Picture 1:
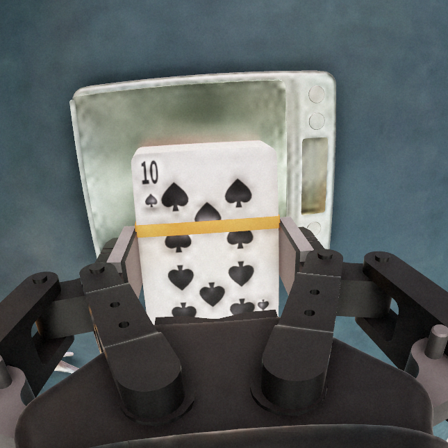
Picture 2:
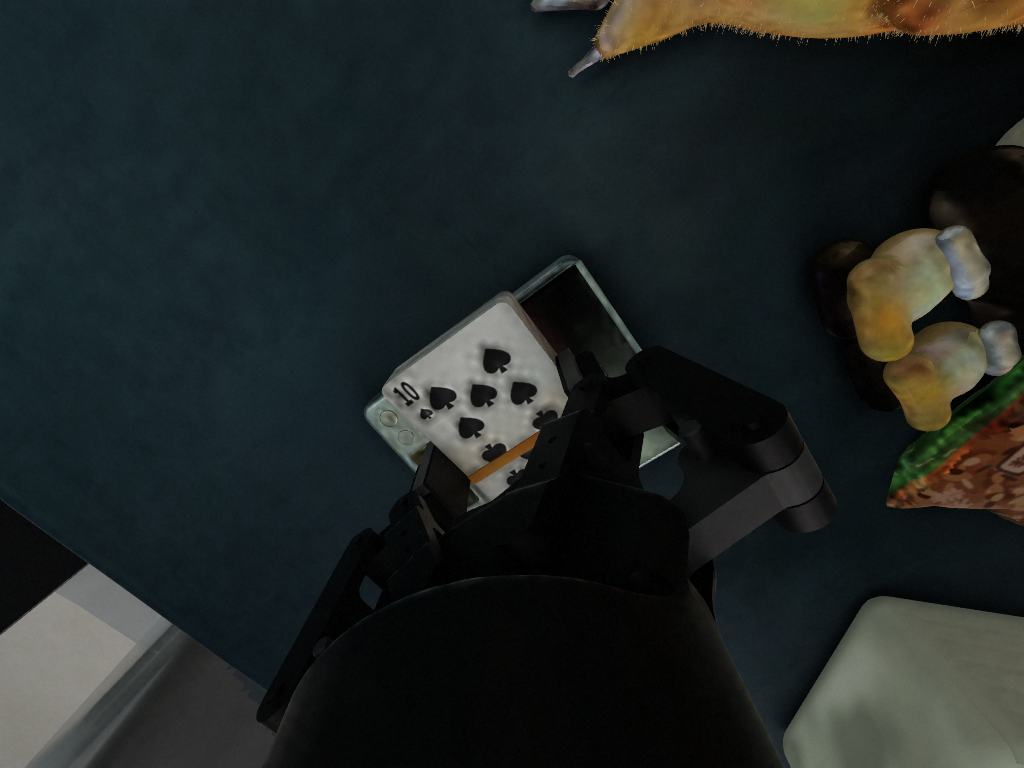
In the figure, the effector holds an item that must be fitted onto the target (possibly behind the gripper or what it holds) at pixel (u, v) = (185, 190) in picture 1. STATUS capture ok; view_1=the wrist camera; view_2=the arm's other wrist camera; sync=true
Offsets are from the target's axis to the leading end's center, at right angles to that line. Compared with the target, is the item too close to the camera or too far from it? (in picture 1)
Too far
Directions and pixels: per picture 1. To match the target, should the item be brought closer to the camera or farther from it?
Closer
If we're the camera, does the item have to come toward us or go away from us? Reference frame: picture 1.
toward us
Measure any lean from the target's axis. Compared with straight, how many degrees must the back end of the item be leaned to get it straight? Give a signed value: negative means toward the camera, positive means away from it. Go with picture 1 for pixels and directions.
+11°
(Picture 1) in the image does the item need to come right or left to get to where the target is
left
